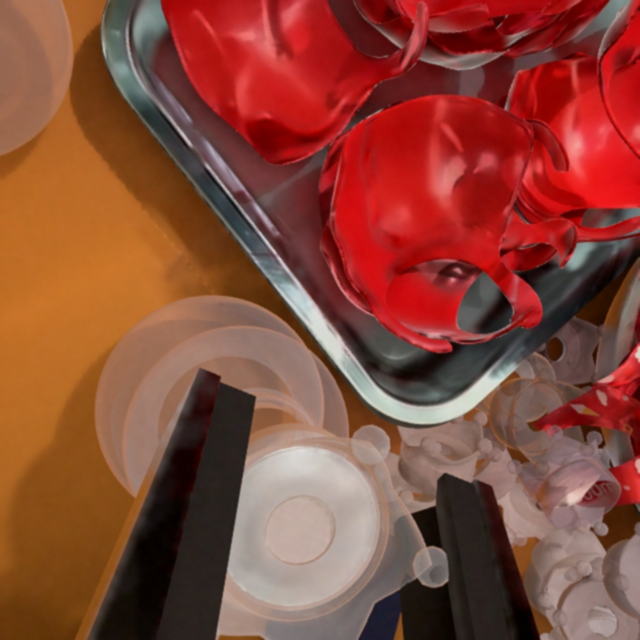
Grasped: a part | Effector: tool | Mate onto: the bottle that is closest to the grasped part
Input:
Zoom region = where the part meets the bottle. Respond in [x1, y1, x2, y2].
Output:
[100, 290, 420, 610]
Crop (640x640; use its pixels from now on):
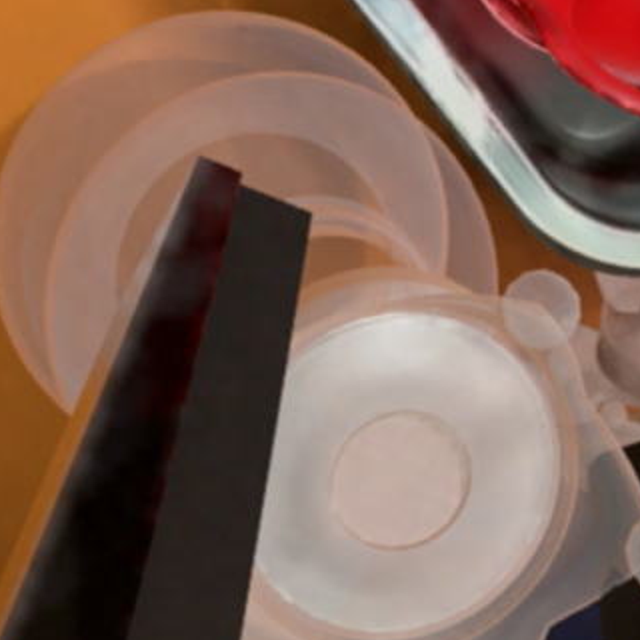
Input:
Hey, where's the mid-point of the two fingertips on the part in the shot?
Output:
(462, 338)
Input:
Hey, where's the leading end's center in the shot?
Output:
(378, 429)
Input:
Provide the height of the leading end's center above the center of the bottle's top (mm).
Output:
28.6
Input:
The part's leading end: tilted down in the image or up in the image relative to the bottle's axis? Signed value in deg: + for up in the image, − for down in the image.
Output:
+3
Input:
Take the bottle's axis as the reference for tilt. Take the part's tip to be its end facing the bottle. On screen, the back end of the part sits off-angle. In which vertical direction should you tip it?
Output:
Up
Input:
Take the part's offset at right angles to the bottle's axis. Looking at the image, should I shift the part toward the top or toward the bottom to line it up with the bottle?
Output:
Shift it toward the top of the image.
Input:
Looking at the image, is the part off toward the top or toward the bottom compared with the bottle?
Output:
It's off toward the bottom of the image.
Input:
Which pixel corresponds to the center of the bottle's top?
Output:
(324, 351)
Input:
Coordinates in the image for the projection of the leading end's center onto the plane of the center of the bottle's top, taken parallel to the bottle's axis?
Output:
(326, 365)
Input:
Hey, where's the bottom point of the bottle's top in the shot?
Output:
(325, 483)
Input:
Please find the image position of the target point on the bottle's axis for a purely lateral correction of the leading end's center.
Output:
(376, 413)
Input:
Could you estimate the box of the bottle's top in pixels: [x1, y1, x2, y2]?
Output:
[192, 222, 448, 481]
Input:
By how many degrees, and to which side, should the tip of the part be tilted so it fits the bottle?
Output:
5° to the left
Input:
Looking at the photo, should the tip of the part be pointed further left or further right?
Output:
It should be pointed further left.
